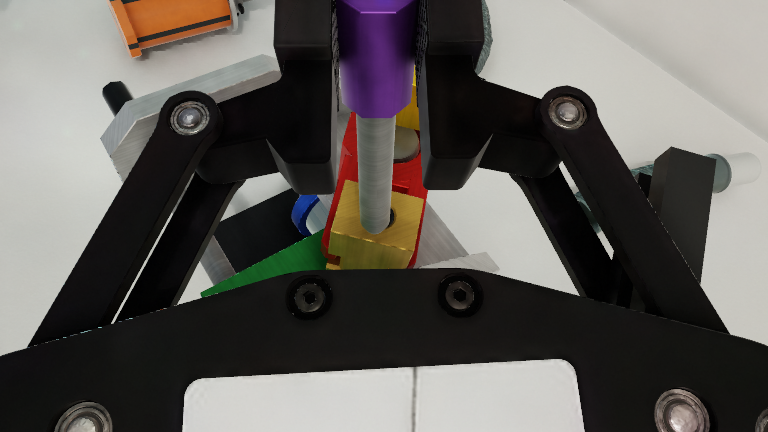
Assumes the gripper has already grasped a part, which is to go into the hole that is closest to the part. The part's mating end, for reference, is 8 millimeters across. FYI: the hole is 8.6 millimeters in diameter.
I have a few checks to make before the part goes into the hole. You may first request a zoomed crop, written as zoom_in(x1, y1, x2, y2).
zoom_in(260, 160, 410, 310)
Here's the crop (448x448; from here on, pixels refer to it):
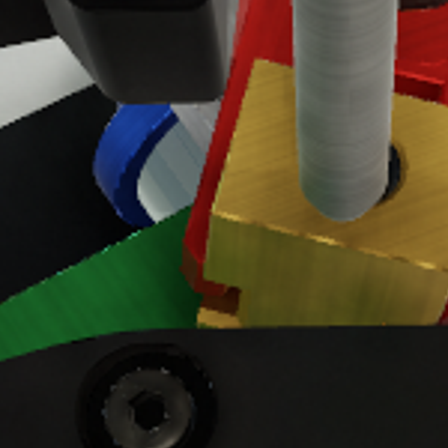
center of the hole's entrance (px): (355, 163)
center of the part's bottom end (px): (342, 198)
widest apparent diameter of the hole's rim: 92 px
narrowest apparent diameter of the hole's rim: 79 px
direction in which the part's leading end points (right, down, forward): [-0.02, 0.51, 0.86]
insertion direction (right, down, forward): [-0.15, 0.49, 0.86]
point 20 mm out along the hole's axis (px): (387, 47)
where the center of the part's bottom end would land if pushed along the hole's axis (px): (337, 217)
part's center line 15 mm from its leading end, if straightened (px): (366, 113)
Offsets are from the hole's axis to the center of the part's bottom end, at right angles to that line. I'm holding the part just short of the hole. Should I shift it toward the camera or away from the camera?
I should shift it away from the camera.
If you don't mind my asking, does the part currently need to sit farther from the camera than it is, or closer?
farther
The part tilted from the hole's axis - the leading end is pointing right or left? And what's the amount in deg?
7° right
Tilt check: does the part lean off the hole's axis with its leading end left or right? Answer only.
right
